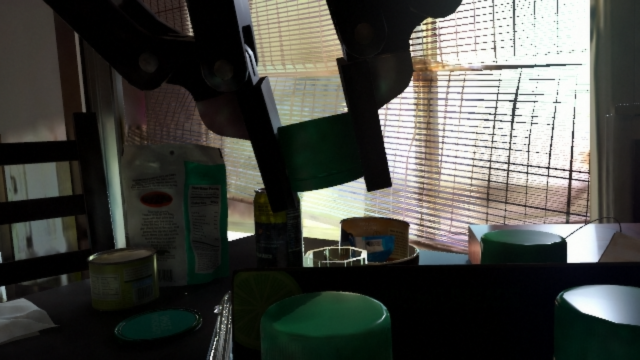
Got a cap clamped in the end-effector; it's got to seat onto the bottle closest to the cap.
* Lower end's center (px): (326, 182)
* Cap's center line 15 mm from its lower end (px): (316, 135)
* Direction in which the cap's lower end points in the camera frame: [0.21, 0.97, 0.13]
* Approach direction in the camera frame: [0.04, 1.00, 0.08]
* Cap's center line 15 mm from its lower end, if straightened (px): (324, 133)
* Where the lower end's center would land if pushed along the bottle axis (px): (329, 253)
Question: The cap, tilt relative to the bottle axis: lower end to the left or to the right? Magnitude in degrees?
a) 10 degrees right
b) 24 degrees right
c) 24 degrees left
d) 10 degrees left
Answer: a
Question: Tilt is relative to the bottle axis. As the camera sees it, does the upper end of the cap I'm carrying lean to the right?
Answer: No
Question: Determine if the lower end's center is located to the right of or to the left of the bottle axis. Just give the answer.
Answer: Left
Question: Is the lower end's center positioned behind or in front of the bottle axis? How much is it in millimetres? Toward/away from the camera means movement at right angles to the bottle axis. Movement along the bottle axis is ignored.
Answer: Behind, 1 mm
